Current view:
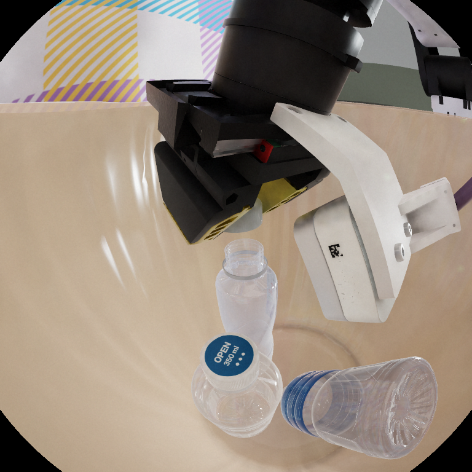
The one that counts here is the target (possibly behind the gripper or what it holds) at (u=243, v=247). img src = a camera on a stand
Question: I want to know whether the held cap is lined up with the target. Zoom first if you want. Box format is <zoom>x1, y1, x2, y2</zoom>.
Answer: <zoom>190, 180, 290, 280</zoom>
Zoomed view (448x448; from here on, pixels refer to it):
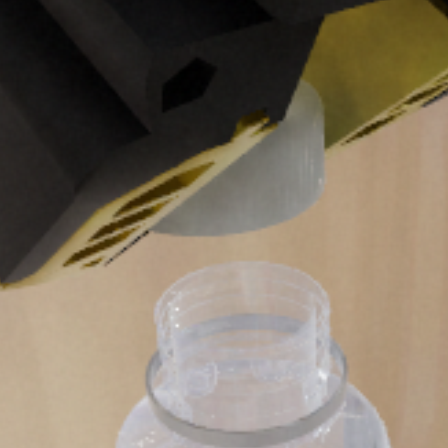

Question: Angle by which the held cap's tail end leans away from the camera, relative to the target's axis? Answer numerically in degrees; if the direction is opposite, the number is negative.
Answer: 0

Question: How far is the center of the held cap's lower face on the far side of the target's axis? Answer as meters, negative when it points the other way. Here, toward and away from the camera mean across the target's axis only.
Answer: 0.004

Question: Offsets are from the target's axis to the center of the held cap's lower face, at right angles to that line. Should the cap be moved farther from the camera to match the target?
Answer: No

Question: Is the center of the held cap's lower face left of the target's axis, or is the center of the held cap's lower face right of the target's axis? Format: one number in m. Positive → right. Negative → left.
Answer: -0.003
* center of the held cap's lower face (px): [214, 185]
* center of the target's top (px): [241, 302]
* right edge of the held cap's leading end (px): [324, 178]
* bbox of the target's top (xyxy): [153, 259, 329, 354]
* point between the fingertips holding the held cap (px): [160, 205]
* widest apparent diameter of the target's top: 176 px
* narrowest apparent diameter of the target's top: 94 px
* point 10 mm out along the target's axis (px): [237, 248]
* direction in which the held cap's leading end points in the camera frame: [0.07, 0.88, 0.48]
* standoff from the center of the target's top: 0.019 m
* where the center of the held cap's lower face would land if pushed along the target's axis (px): [222, 289]
